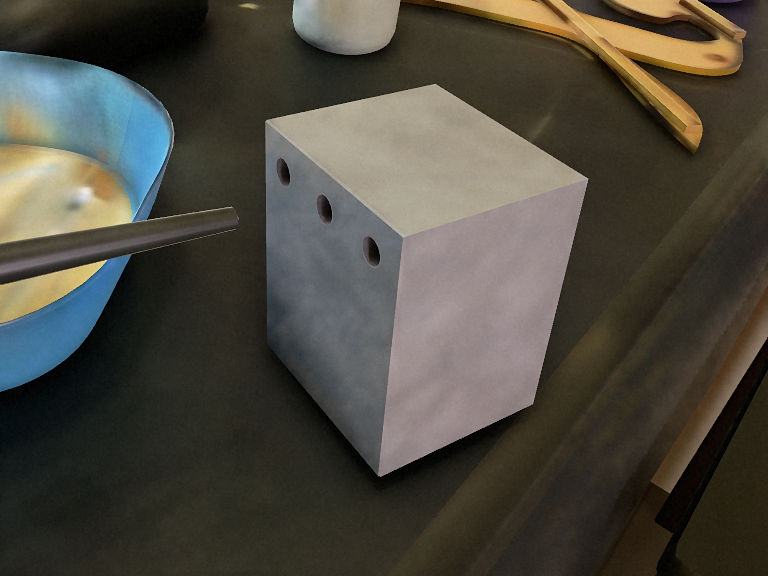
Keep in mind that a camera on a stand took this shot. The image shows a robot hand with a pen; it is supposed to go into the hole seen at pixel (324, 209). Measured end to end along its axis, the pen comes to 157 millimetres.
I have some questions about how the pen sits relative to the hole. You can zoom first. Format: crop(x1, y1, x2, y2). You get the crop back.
crop(40, 20, 420, 400)
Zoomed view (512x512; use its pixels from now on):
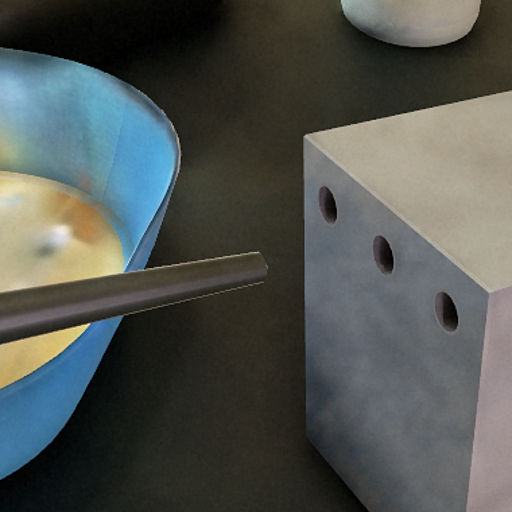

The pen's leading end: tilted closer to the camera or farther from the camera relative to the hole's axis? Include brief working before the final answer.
Leading end at [267, 265]
30 mm back along its center line: [32, 311]
If it were straight, that would be at [33, 328]
The difference has a component of 2.9 px closer to the camera
At about 1.65 px/mm, that's 2.9 / 1.65 = 1.8 mm
Its rear end leans asin(1.8 / 30) = 3° that way, so its leading end points farther from the camera
Final answer: Farther

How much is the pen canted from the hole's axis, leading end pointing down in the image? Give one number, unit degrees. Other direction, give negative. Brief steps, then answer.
Leading end at [267, 265]
30 mm back along its center line: [32, 311]
If it were straight, that would be at [33, 328]
The difference has a component of 16.6 px up in the image
At about 8.71 px/mm, that's 16.6 / 8.71 = 1.9 mm
Its rear end leans asin(1.9 / 30) = 4° that way, so its leading end points down in the image
Final answer: 4

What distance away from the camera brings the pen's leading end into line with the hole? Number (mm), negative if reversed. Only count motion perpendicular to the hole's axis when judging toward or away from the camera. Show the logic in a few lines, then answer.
Leading end at [267, 265], hole at [383, 255]
Gap along the axis ≈ 20.4 mm
Pushed straight in, it lands at [400, 229]
Its miss has a component of 24.0 px closer to the camera
Scale that way ≈ 3.3 px/mm
Offset = 24.0 / 3.3 = 7.3 mm
Final answer: 7.3

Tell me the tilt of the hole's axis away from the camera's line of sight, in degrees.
63
